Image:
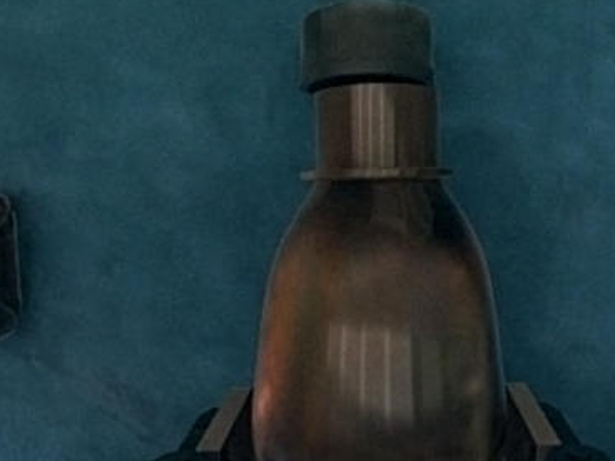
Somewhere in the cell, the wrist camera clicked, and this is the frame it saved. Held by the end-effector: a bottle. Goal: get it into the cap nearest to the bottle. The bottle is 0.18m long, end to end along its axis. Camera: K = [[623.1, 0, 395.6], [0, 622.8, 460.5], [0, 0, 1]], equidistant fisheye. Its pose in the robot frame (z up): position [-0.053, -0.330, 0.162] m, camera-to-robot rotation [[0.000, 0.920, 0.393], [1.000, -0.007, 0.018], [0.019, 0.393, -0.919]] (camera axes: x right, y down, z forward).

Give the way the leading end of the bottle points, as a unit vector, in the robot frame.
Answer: [-1.00, -0.01, 0.06]
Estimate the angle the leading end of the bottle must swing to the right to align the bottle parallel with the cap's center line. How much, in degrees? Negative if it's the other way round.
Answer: 0
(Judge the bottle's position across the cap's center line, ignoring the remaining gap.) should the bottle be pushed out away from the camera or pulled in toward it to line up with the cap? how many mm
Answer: pushed out away from the camera, 18.2 mm
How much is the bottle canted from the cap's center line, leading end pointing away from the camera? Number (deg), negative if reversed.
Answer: -3
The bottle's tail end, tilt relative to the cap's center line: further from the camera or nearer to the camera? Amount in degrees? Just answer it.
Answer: 3° further
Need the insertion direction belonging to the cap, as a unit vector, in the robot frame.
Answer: [-1.00, -0.01, -0.01]
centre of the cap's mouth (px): (366, 86)
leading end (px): (377, 91)
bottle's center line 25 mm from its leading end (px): (378, 208)
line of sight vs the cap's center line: 78°
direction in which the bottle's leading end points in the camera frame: [-0.01, -0.90, -0.44]
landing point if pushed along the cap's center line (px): (376, 69)
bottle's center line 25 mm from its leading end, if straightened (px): (378, 208)
